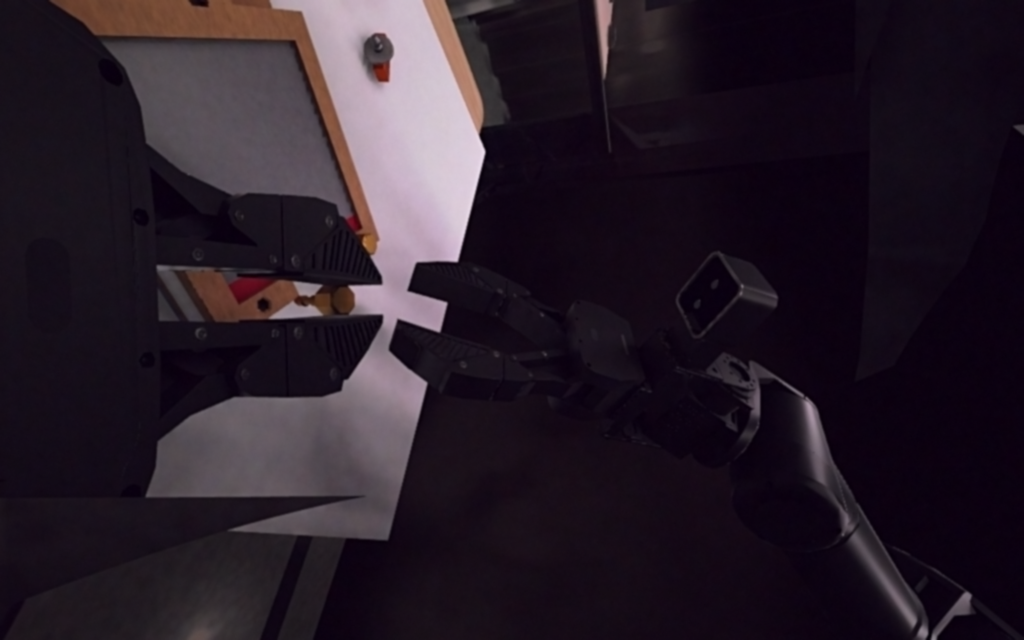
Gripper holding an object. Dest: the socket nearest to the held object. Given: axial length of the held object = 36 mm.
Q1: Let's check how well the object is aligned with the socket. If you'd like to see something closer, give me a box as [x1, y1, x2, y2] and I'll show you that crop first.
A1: [210, 240, 360, 390]
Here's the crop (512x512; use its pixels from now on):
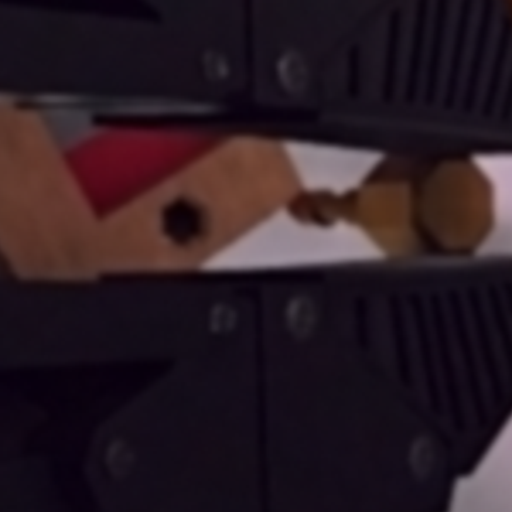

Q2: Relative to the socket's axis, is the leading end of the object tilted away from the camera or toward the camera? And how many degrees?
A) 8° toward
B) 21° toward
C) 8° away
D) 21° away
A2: C

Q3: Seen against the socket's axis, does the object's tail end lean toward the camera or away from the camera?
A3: toward
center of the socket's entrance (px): (186, 222)
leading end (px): (292, 208)
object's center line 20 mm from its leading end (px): (380, 206)
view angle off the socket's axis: 41°
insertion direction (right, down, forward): [-0.95, 0.00, 0.32]
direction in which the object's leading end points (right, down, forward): [-0.89, 0.00, 0.45]
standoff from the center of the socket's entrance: 22.3 mm
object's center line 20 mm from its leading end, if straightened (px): (396, 207)
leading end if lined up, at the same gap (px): (294, 221)
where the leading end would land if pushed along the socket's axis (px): (184, 210)
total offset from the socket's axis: 2.0 mm
